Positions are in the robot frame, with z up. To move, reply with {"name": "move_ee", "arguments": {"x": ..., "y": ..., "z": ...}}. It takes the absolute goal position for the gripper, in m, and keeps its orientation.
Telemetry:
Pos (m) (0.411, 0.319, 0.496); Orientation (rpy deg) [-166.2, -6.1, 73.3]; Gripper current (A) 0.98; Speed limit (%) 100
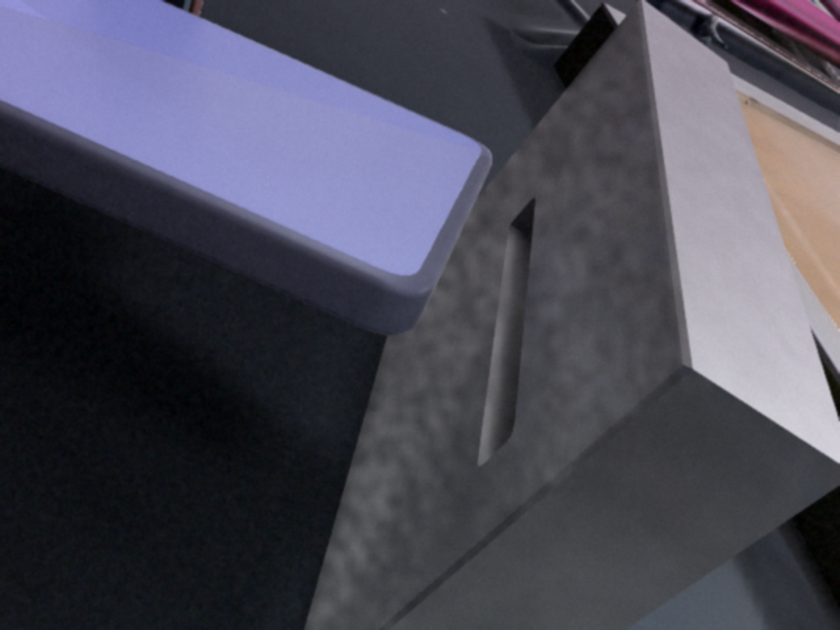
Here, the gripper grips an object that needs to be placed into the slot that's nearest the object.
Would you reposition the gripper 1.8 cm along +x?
{"name": "move_ee", "arguments": {"x": 0.429, "y": 0.319, "z": 0.496}}
